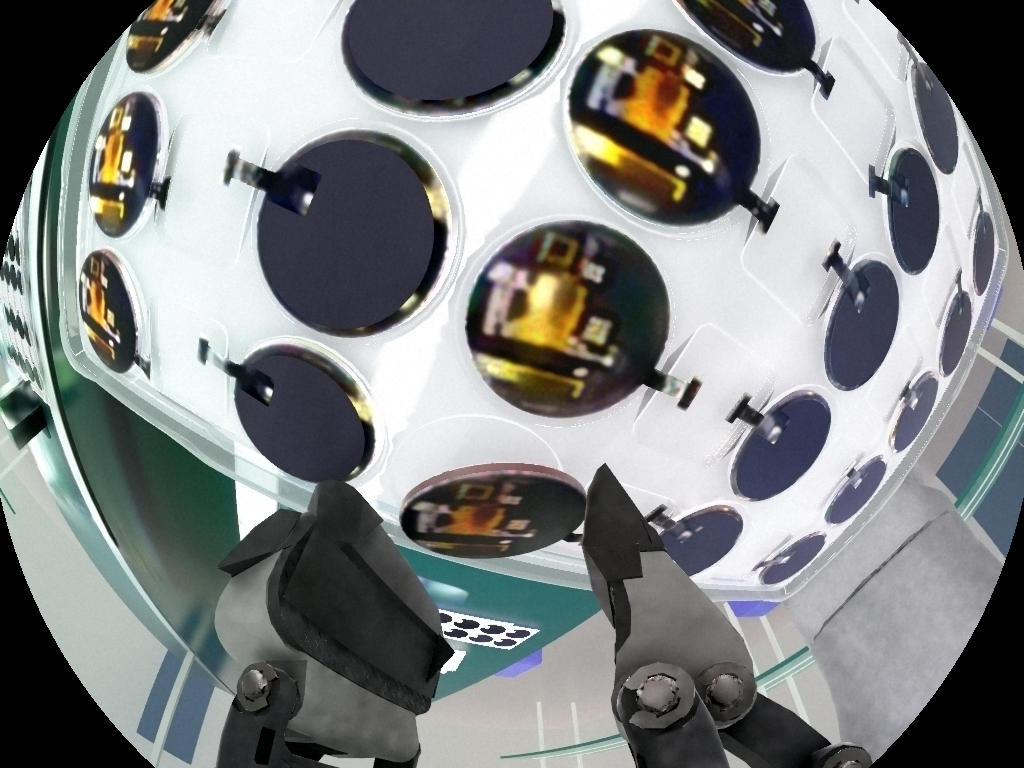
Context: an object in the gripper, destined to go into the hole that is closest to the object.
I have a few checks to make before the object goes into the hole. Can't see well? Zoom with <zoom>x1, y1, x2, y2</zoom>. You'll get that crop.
<zoom>290, 310, 660, 680</zoom>
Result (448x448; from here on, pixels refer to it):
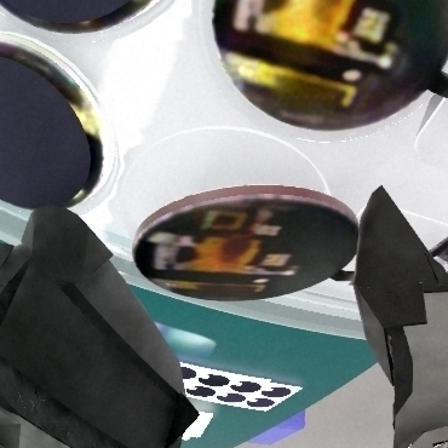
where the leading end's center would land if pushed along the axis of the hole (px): (247, 207)
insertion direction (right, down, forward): [-0.03, -0.47, 0.88]

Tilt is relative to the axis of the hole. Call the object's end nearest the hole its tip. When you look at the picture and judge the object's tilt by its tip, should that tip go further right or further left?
The tip should go further right.

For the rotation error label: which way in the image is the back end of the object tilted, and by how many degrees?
Right, 6°
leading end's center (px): (247, 248)
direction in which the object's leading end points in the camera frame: [-0.12, -0.66, 0.74]

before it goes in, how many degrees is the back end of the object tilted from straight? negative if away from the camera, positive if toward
-14°
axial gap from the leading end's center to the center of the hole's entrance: 12.2 mm
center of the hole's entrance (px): (224, 219)

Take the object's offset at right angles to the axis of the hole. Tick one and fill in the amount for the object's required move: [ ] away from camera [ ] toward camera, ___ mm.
Away from camera, 4.0 mm
